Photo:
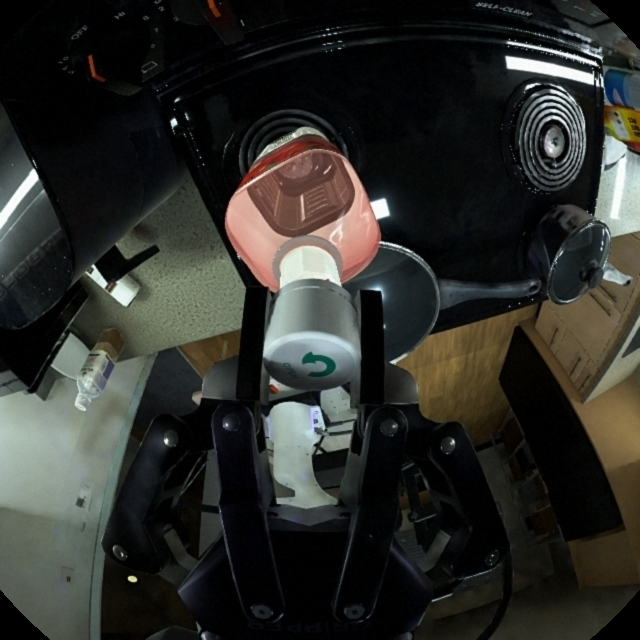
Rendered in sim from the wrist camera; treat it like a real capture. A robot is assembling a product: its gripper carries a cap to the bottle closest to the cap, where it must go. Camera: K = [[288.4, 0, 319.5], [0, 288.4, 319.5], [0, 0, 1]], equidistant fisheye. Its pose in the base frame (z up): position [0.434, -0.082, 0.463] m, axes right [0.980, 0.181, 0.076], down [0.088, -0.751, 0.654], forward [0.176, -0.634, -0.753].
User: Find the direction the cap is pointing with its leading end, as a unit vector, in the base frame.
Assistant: [0.06, 0.08, -0.99]

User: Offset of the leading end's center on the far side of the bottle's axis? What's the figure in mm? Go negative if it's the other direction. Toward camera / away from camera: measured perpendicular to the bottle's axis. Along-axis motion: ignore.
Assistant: -4.0

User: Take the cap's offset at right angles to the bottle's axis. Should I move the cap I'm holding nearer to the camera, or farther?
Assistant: I should move it farther.

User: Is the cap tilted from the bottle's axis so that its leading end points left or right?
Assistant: Right

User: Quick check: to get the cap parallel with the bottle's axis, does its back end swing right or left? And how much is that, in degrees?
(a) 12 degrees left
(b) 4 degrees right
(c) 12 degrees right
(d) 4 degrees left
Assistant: b

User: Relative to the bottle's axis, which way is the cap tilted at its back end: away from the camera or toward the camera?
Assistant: Away

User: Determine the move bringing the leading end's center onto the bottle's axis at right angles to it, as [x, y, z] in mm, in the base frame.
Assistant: [0.7, -3.9, 0.0]

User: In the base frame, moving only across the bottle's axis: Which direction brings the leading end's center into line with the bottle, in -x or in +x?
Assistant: +x

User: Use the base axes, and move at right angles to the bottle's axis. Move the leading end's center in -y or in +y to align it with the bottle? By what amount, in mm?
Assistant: -y, 3.9 mm
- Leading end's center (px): (313, 313)
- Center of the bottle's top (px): (310, 297)
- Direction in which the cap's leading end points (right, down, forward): [0.00, -0.71, 0.71]
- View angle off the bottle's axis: 37 degrees
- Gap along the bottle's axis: 14.9 mm
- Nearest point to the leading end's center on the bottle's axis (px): (313, 322)
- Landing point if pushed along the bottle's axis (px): (310, 289)
